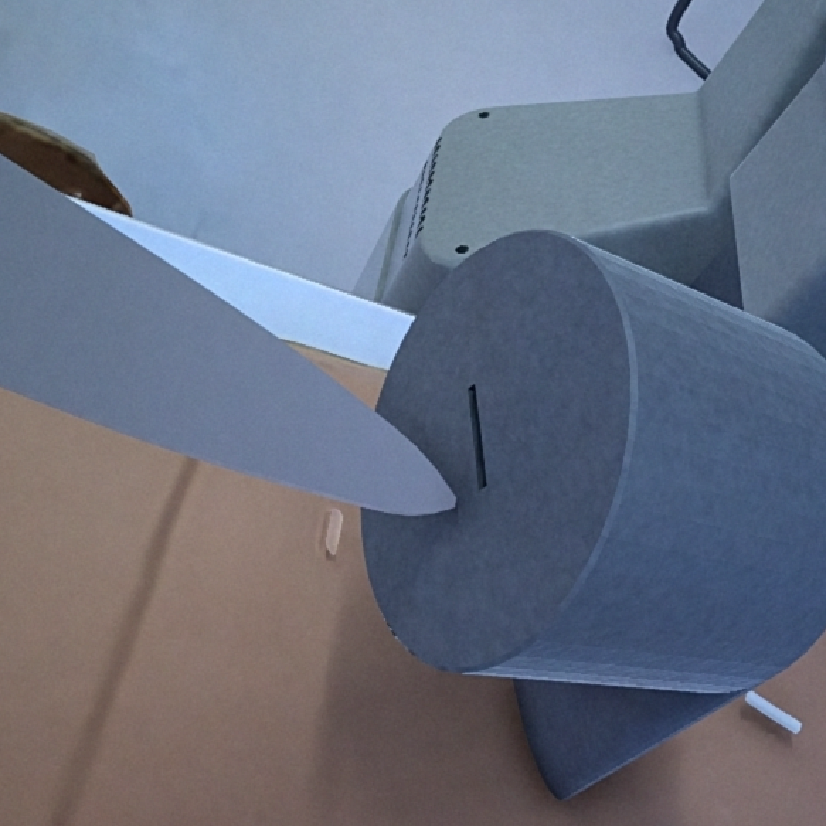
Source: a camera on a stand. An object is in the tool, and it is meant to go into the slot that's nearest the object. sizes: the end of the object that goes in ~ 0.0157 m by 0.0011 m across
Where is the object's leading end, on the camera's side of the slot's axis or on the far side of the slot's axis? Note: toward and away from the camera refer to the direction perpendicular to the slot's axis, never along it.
Far side
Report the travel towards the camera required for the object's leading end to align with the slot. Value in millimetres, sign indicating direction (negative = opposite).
1
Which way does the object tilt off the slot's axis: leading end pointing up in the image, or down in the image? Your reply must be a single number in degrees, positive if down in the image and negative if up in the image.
10.8
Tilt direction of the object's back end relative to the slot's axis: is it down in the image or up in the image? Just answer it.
Up
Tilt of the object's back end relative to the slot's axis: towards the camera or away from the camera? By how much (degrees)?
Towards, 18.0°
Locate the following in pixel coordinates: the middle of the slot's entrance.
(477, 435)
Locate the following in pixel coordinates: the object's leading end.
(453, 502)
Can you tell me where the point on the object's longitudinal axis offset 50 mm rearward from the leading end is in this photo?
(195, 363)
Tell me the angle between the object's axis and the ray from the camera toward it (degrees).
38.3°
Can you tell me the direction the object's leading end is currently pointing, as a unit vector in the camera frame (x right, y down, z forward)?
[0.47, 0.47, 0.75]
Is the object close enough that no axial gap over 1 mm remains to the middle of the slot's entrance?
Yes
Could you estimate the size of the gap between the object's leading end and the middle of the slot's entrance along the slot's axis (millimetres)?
0 mm
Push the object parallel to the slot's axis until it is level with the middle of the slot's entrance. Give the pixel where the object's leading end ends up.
(456, 503)
